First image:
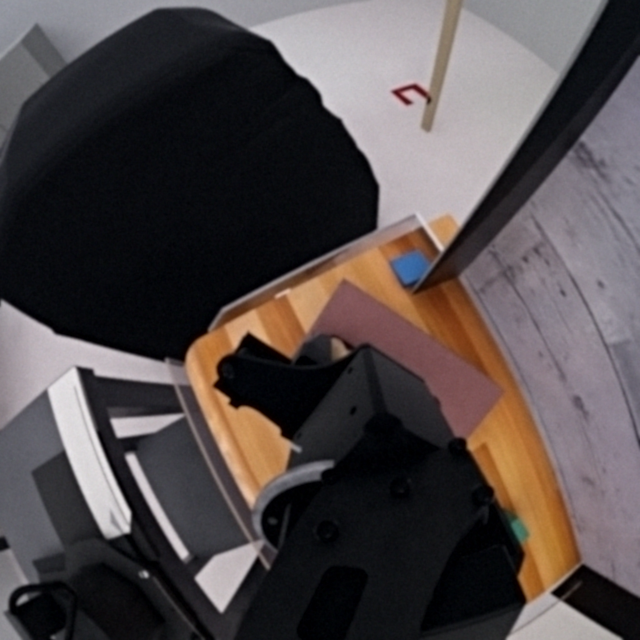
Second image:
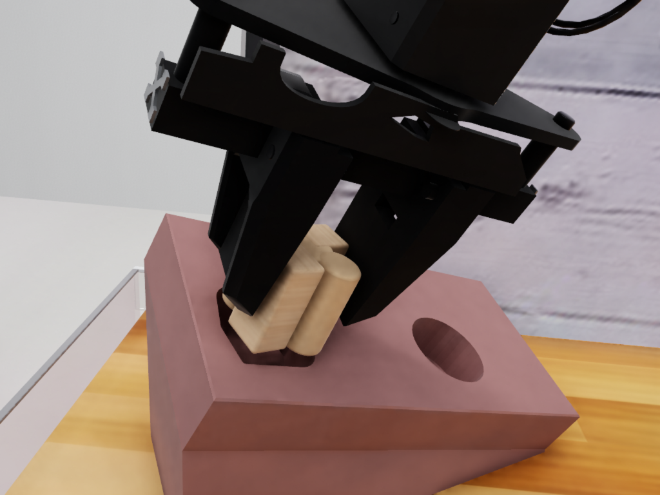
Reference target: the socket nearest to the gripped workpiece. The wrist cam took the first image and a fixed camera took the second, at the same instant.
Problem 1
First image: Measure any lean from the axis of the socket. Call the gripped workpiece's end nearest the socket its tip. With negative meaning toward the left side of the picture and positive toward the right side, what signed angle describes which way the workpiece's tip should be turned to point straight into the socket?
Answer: +2°
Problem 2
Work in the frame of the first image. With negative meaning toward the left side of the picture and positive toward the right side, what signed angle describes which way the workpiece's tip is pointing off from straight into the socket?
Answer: -2°
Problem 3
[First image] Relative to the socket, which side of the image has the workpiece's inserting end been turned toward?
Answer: Left
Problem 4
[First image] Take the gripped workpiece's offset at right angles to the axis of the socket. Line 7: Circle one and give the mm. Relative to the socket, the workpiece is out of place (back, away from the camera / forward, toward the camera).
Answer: Back, away from the camera, 0.6 mm
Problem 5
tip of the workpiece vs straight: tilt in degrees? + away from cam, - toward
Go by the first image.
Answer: +6°
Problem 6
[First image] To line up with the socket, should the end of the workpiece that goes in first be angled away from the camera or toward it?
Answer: toward
